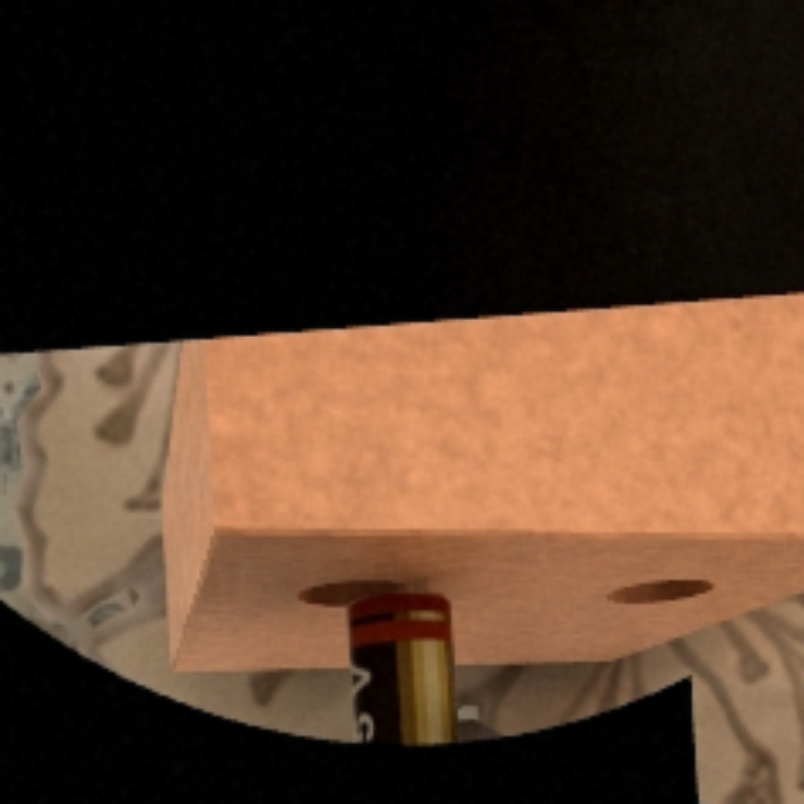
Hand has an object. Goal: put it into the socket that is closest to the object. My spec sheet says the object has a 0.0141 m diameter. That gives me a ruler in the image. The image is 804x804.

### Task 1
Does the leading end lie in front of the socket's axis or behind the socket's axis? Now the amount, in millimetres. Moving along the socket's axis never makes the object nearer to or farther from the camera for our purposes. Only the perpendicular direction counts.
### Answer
2.9 mm in front
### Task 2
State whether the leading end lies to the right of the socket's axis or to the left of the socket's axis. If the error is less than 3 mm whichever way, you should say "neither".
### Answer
right
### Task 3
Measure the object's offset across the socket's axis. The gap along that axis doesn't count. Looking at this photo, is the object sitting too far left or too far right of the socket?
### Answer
It's sitting too far right.
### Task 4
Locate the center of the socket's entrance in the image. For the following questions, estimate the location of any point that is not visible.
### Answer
(355, 594)
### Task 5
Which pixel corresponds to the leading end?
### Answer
(398, 599)
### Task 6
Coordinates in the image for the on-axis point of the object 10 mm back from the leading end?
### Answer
(403, 673)
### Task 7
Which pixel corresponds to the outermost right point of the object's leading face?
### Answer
(450, 596)
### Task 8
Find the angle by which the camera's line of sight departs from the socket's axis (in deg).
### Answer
78
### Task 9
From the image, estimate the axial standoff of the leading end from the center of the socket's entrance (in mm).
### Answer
1.8
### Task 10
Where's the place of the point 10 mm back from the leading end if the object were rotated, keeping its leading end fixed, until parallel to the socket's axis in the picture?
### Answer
(403, 673)
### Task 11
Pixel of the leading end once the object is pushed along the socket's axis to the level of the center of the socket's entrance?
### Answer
(397, 586)
